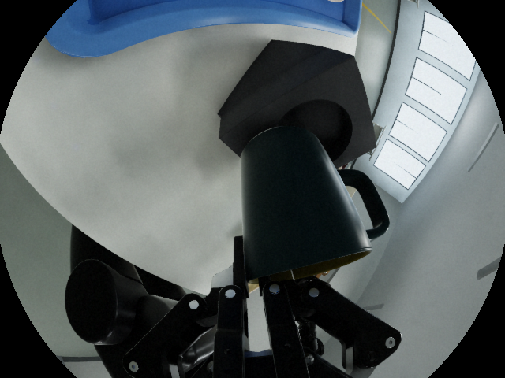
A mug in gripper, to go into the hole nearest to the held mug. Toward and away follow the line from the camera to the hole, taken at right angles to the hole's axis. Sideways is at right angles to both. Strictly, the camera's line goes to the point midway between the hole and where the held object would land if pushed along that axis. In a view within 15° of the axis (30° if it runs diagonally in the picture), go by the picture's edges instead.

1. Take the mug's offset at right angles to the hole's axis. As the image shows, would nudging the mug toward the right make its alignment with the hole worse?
No
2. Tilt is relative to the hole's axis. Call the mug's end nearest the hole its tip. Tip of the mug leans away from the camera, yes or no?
No
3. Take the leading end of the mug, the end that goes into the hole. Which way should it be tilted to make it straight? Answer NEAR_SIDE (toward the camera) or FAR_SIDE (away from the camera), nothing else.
FAR_SIDE
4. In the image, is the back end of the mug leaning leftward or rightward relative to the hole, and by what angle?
Leftward, 1.9°
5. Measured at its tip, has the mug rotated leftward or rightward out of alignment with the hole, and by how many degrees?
Rightward, 1.9°
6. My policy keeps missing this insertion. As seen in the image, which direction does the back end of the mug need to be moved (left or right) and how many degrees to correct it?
Right, 1.9 degrees
